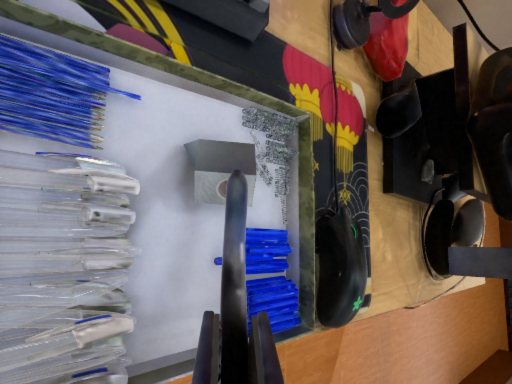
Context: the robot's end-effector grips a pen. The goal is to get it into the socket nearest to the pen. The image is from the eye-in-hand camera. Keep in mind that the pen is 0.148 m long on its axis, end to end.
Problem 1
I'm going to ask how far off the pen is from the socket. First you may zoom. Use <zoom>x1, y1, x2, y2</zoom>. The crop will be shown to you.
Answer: <zoom>160, 80, 300, 220</zoom>
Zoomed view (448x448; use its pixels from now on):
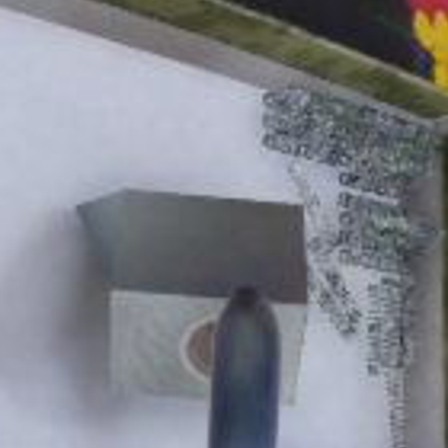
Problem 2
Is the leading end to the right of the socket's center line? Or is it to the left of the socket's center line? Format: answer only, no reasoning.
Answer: right
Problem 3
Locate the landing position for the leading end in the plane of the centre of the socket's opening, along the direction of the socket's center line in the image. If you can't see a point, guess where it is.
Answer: [247, 268]
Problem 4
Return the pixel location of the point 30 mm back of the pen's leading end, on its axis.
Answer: [244, 416]
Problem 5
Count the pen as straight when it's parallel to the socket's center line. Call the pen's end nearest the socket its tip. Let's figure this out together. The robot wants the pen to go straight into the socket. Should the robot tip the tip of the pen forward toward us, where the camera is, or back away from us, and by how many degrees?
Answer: Back away from us, 8.7 degrees.
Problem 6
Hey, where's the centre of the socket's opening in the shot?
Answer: [222, 350]
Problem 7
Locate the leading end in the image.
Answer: [247, 296]
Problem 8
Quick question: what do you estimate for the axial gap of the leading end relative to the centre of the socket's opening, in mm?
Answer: 9.4 mm
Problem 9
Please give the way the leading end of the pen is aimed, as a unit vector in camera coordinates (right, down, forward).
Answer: [-0.02, -0.74, 0.67]
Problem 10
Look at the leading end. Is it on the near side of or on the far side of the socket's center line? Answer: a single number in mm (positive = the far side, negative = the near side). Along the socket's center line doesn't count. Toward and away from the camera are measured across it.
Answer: -21.3
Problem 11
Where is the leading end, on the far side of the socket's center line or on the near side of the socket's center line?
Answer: near side
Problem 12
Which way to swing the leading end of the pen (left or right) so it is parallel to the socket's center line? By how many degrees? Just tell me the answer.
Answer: left, 0.1°
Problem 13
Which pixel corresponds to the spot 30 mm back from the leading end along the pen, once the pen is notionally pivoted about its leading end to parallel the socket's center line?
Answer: [245, 398]
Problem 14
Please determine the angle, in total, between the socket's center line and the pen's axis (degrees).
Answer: 8.7°
